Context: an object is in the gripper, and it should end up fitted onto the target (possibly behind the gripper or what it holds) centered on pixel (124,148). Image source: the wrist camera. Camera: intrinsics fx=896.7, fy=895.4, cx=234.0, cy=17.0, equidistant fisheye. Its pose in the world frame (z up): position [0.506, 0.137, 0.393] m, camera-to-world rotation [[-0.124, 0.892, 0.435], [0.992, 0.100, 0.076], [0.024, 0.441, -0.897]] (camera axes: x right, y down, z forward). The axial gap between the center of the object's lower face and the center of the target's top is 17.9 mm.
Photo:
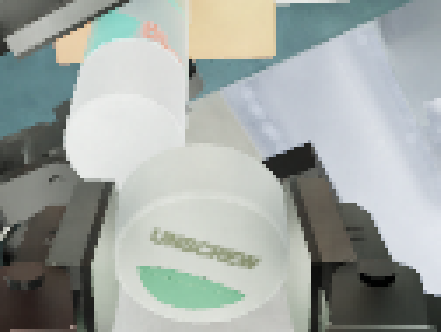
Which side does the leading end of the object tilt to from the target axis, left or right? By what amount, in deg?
1 degree left
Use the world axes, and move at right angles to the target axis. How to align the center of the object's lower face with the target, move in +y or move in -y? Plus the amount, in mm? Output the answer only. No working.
15.7 mm -y
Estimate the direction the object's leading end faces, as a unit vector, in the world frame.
[-0.01, -0.01, -1.00]
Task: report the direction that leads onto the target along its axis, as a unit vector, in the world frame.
[0.00, 0.00, -1.00]
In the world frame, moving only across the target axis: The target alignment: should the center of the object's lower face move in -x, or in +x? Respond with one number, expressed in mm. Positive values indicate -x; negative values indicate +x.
0.6
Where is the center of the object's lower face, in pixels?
(201, 213)
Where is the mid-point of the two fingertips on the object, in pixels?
(201, 243)
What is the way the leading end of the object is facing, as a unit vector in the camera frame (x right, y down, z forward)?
[-0.04, -0.45, 0.89]
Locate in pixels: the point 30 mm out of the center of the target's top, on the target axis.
(110, 245)
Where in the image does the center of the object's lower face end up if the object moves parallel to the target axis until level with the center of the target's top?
(202, 157)
